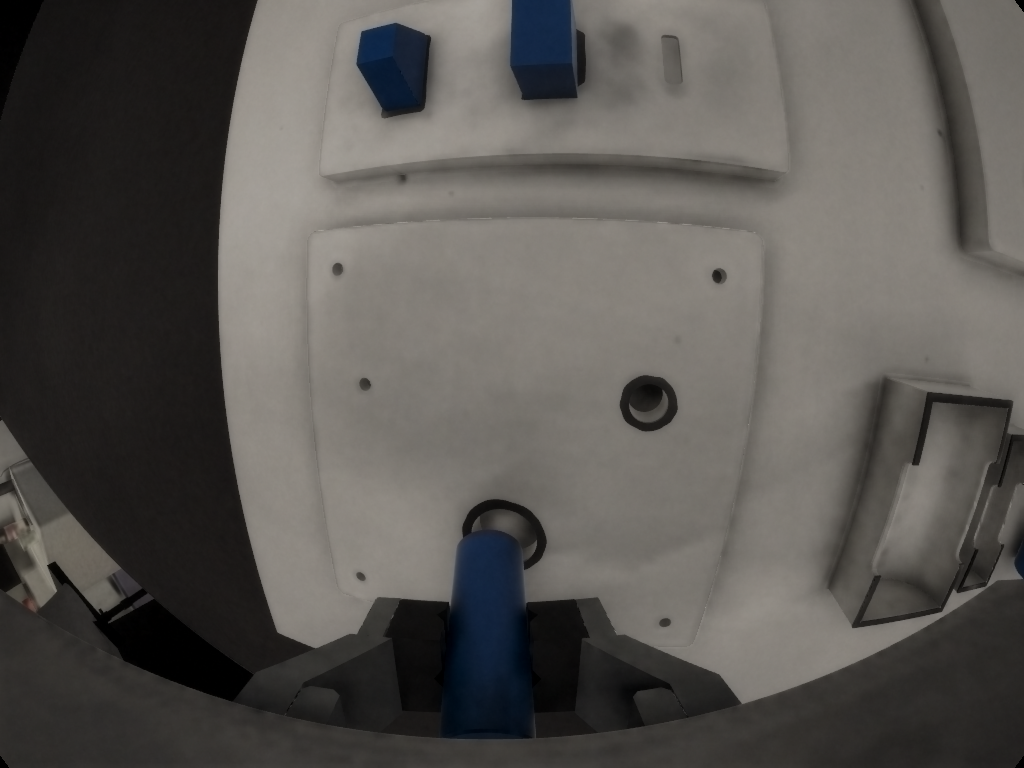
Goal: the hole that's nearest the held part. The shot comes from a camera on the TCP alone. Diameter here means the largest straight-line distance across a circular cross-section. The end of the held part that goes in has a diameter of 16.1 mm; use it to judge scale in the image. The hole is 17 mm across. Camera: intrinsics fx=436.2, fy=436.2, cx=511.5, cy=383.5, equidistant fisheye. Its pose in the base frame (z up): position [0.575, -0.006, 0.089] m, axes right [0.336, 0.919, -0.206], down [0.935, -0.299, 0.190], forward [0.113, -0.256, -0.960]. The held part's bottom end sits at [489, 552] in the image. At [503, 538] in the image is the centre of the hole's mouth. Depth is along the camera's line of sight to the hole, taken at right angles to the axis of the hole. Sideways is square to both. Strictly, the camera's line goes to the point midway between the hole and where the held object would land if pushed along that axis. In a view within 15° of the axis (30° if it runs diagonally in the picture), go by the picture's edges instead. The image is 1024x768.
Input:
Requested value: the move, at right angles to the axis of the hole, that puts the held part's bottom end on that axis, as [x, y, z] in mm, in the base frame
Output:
[0.4, 2.0, 0.0]
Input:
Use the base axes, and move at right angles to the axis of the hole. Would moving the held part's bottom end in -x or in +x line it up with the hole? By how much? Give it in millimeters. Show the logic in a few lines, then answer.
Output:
Move right ≈ 1.8 mm, along [0.66, 0.75, 0.00]
Move away from the camera ≈ -1.0 mm, along [0.75, -0.66, 0.00]
x: 1.8 × 0.66 + -1.0 × 0.75 = 0.4 mm
So: +x, 0.4 mm
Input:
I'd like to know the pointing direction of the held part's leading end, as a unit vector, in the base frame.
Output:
[-0.25, -0.16, -0.95]
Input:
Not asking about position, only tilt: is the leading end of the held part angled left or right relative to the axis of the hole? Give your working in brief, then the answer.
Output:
Leading end at [489, 552]
30 mm back along its center line: [488, 655]
If it were straight, that would be at [449, 634]
The difference has a component of 45.4 px right
At about 5.3 px/mm, that's 45.4 / 5.3 = 8.6 mm
Its back end leans asin(8.6 / 30) = 17° that way, so its leading end points left
So: Left
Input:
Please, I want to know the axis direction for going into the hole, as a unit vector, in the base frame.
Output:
[0.00, 0.00, -1.00]
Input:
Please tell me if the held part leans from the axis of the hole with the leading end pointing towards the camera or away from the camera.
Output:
Towards
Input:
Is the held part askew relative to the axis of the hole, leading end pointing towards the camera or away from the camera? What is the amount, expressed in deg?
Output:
Towards, 5°
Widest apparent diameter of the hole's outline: 67 px
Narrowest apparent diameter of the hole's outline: 55 px
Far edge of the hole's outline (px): [492, 562]
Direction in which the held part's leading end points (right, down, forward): [-0.03, -0.37, 0.93]
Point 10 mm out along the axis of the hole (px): [494, 559]
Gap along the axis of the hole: 7.0 mm
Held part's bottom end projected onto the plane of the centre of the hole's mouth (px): [496, 538]
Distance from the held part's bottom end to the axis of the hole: 2.0 mm
